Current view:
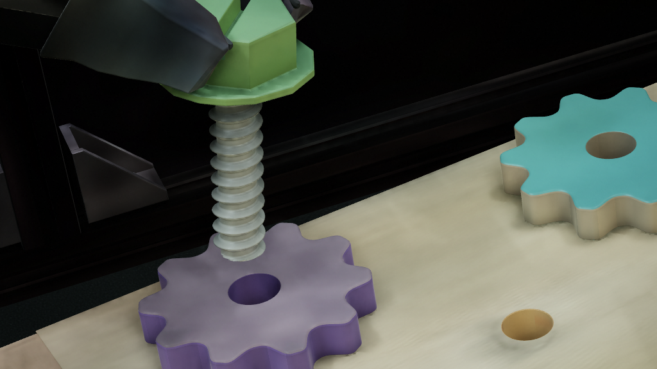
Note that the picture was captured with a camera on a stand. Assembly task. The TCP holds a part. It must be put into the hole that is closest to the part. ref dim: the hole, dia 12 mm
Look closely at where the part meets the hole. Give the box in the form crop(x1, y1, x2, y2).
crop(90, 30, 410, 350)
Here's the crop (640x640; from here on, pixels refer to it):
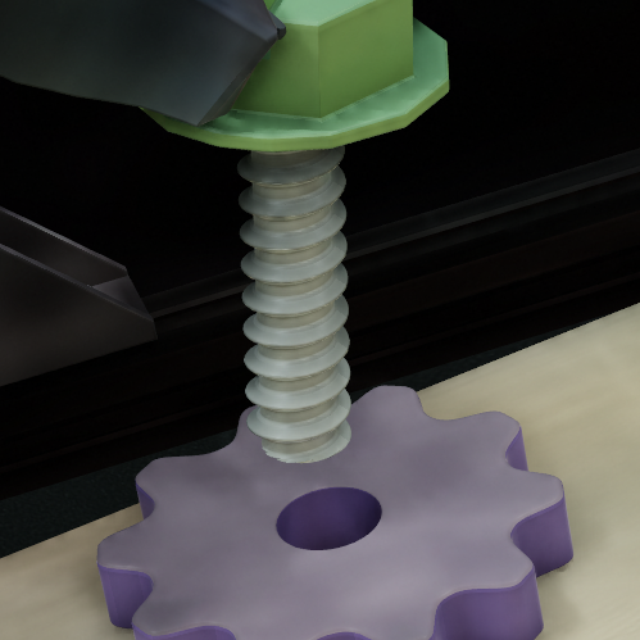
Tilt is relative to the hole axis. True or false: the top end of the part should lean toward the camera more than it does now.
True
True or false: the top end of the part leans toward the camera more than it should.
False
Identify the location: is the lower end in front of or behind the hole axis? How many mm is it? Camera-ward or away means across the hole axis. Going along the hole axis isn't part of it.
behind, 1.3 mm
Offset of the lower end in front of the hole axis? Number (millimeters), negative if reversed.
-1.3
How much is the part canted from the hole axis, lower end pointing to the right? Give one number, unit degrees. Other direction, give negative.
-8
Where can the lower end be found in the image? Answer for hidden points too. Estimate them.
(304, 440)
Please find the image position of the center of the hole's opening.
(328, 517)
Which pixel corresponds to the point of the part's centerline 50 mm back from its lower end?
(292, 39)
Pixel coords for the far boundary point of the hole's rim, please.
(322, 487)
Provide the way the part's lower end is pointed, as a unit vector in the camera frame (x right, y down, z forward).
[0.01, 0.87, 0.49]
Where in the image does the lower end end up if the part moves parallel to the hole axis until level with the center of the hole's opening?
(318, 512)
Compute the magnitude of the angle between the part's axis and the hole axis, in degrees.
8°
